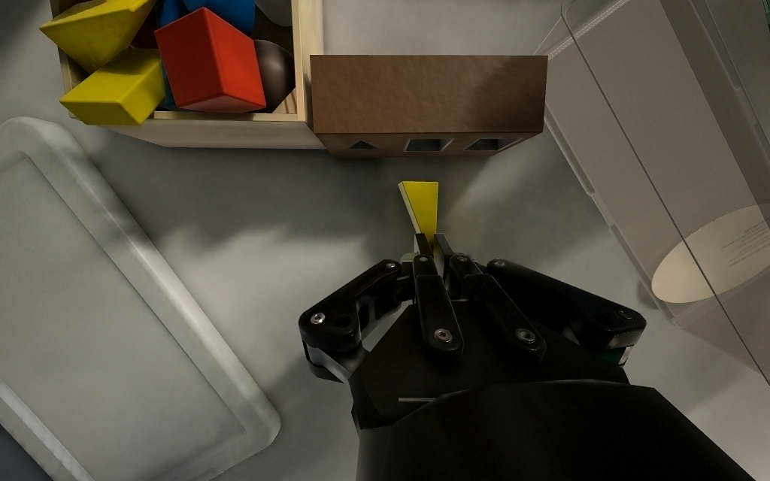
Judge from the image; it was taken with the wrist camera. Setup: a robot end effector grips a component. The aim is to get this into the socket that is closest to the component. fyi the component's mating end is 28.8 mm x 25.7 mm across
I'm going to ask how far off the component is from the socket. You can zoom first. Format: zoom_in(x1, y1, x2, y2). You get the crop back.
zoom_in(340, 120, 480, 260)
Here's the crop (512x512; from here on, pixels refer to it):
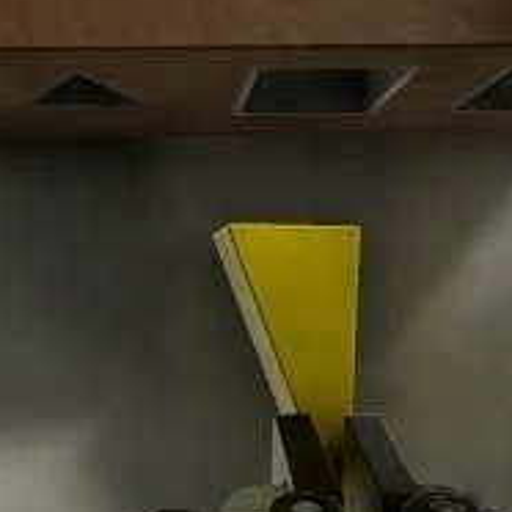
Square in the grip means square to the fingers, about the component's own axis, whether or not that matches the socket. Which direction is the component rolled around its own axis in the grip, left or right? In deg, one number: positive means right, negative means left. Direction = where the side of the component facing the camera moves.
3
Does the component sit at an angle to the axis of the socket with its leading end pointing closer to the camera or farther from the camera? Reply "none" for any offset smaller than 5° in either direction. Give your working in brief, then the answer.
If it were straight, the component would be seen about 84° from end-on
It's seen about 86° from end-on
Its tail end leans 86 - 84 = 2° farther from the camera, so its leading end points closer to the camera
So: none
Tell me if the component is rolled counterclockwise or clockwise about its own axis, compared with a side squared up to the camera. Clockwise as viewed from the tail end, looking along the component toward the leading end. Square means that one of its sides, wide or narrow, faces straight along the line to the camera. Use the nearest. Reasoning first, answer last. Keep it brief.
Across its leading end, its midline runs from (219, 228) to (342, 230)
Square to the camera, that would run from (219, 229) to (344, 230)
So it's rolled about 10° clockwise
So: clockwise
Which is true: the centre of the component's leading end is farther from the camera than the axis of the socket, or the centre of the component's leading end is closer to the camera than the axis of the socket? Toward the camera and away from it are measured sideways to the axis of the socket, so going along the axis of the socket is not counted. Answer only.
farther
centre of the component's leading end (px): (281, 229)
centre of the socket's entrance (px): (317, 93)
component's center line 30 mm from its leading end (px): (276, 376)
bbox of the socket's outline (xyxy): [239, 68, 410, 113]
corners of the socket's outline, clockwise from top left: (259, 70), (410, 68), (365, 112), (239, 113)
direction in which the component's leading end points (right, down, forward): [0.01, -0.98, -0.18]
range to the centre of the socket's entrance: 17.8 cm
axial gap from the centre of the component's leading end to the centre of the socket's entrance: 24.9 mm
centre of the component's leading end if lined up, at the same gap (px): (316, 225)
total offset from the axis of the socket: 8.8 mm
